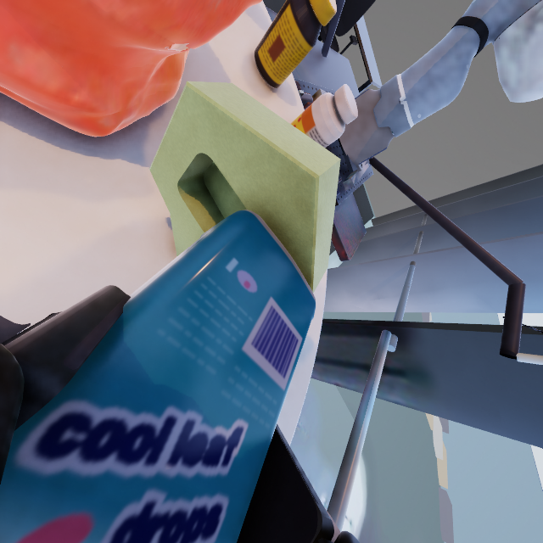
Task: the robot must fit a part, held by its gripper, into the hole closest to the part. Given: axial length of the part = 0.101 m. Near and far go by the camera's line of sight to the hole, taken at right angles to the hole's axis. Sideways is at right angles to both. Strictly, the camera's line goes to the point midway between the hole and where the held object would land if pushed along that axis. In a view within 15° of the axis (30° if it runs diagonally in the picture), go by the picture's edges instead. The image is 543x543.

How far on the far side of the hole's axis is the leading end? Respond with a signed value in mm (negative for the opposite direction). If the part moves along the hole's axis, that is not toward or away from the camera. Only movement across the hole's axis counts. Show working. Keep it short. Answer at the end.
Leading end at x=268, y=264, hole at x=227, y=230
Gap along the axis ≈ 3.7 mm
Pushed straight in, it lands at x=271, y=260
Its miss has a component of 13.8 px to the near side
Scale that way ≈ 1.22 px/mm
Offset = 13.8 / 1.22 = 11.3 mm
Answer: -11.3
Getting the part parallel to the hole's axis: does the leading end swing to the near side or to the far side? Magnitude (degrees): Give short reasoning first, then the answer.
If it were straight, the part would be seen about 51° from end-on
It's seen about 49° from end-on
Its back end leans 51 - 49 = 2° to the near side, so its leading end points to the far side
Answer: 2° to the near side
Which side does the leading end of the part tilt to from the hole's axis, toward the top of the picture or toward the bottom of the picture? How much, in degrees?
6° up
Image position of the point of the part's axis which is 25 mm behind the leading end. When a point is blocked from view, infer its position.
x=242, y=303
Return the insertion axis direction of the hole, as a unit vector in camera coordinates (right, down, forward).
[0.51, -0.59, 0.62]
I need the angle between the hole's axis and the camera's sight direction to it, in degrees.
53
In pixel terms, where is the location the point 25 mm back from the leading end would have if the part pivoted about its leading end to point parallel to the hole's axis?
x=236, y=299
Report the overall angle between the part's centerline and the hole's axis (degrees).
7
